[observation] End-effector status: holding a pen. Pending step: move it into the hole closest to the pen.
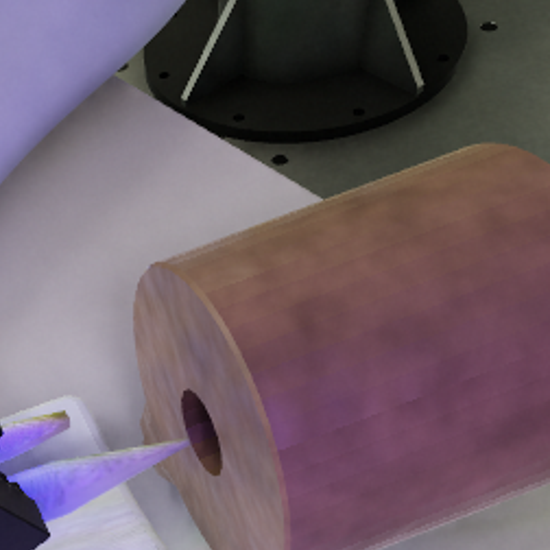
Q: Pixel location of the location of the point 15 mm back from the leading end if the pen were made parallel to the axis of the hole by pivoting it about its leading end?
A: [92, 477]

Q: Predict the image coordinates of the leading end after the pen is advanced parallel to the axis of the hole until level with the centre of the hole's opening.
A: [198, 437]

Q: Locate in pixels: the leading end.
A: [188, 441]

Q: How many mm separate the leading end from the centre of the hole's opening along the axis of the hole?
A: 2 mm

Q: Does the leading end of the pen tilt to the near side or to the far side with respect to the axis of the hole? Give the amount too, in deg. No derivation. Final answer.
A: 0°

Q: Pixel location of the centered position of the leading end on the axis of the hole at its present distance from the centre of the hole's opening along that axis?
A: [190, 437]

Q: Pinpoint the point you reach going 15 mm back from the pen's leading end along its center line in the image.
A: [91, 476]

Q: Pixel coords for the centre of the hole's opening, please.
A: [201, 433]
